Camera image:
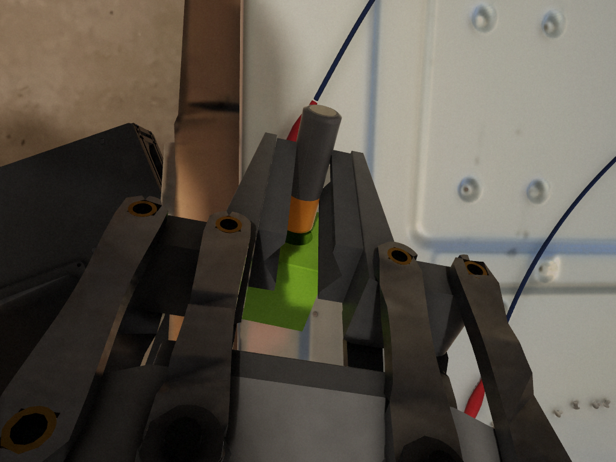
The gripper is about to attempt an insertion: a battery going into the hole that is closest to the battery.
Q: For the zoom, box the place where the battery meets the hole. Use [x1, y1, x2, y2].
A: [230, 140, 390, 300]
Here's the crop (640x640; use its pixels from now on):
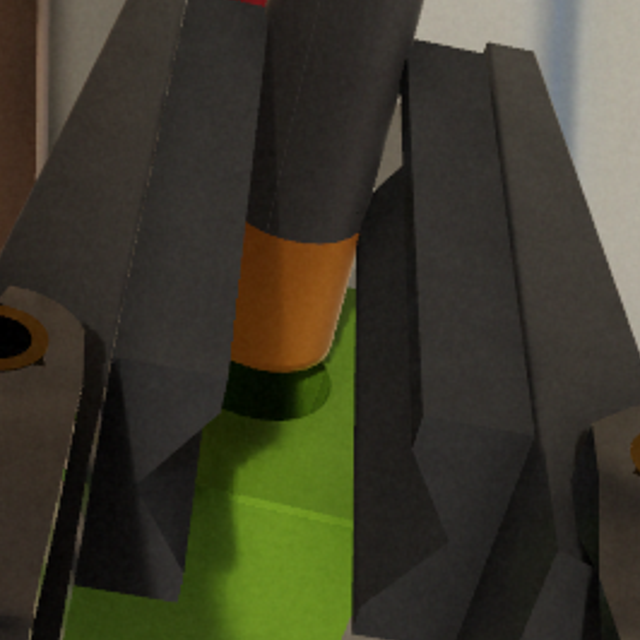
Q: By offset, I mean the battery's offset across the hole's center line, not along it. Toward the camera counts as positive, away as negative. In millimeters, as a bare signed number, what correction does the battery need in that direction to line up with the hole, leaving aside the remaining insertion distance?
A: 2
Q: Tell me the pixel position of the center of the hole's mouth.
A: [253, 368]
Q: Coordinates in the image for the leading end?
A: [262, 344]
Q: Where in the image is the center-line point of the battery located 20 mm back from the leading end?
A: [301, 181]
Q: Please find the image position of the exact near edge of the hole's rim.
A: [238, 415]
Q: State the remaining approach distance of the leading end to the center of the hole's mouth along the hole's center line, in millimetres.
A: 2 mm
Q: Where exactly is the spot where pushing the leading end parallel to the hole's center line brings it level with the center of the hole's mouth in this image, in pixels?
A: [258, 357]
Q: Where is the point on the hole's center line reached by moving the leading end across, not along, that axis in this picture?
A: [257, 355]
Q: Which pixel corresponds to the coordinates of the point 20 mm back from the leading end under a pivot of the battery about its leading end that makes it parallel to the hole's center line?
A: [313, 184]
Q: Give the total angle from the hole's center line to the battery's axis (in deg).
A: 3.4
